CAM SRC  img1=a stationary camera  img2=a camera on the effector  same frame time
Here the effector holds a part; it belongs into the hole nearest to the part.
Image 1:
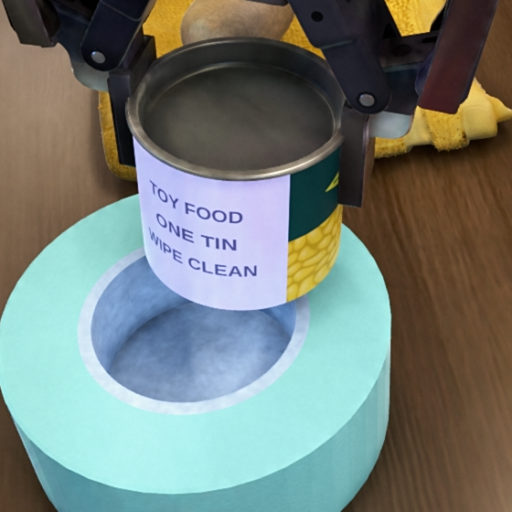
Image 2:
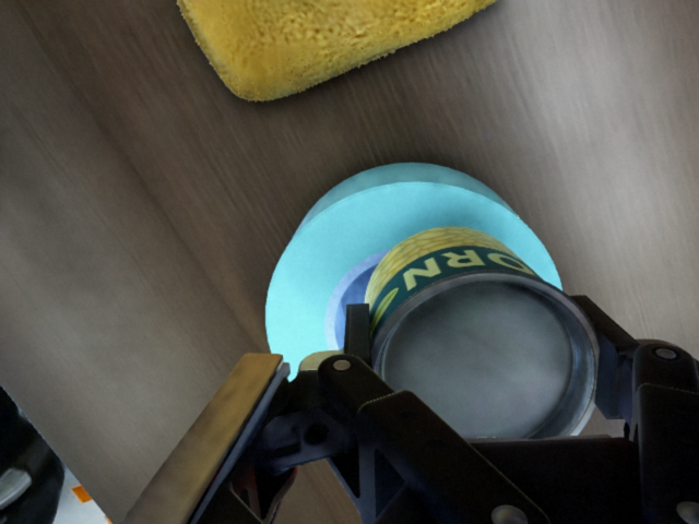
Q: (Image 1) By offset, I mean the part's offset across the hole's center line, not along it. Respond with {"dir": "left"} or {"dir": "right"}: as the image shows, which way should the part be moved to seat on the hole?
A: {"dir": "left"}
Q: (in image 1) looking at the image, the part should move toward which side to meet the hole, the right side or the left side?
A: the left side
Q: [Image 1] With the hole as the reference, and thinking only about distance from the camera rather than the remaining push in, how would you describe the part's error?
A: Further from the camera than the target
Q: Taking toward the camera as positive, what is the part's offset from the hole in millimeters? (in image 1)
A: -13.2 mm
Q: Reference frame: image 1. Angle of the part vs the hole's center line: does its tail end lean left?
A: no
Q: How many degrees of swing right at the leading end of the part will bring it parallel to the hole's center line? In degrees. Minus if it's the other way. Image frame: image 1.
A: 5
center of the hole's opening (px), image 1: (193, 316)
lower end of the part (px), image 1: (242, 237)
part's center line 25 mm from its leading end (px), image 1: (241, 181)
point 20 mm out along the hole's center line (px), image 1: (186, 276)
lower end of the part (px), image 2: (447, 306)
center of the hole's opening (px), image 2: (411, 329)
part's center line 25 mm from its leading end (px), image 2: (460, 335)
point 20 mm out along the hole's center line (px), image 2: (413, 352)
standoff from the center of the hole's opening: 19.7 mm
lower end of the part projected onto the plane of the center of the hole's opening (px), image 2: (441, 286)
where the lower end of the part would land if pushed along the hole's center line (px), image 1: (247, 277)
